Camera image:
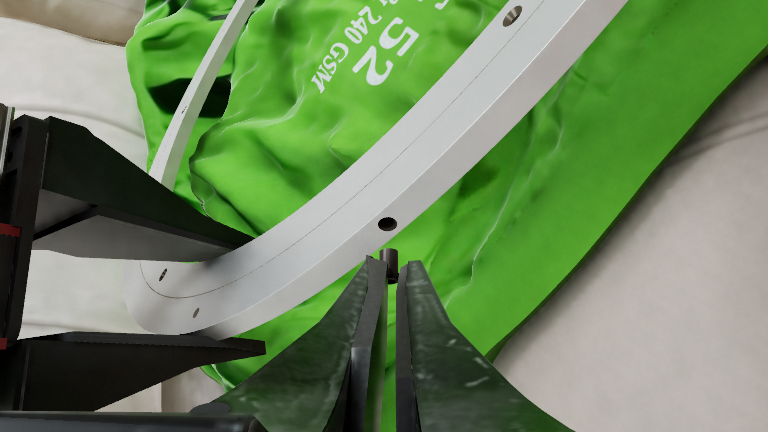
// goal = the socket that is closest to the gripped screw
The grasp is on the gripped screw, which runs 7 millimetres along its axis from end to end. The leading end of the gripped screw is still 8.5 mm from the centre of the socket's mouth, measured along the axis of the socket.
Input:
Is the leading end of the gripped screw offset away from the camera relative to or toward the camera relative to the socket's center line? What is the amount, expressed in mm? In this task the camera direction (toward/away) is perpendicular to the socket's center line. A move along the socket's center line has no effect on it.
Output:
Away, 1 mm
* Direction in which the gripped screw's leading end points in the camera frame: [-0.01, -0.90, 0.44]
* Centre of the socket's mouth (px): (387, 224)
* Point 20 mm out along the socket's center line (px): (390, 288)
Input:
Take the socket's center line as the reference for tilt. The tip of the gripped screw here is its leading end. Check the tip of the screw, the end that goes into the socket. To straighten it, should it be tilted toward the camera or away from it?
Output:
Away from it
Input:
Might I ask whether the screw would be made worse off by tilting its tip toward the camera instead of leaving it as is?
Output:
Yes
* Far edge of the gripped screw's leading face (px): (388, 255)
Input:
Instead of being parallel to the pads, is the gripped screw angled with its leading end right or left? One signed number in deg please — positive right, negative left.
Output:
-3
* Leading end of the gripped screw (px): (388, 251)
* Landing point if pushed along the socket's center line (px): (387, 226)
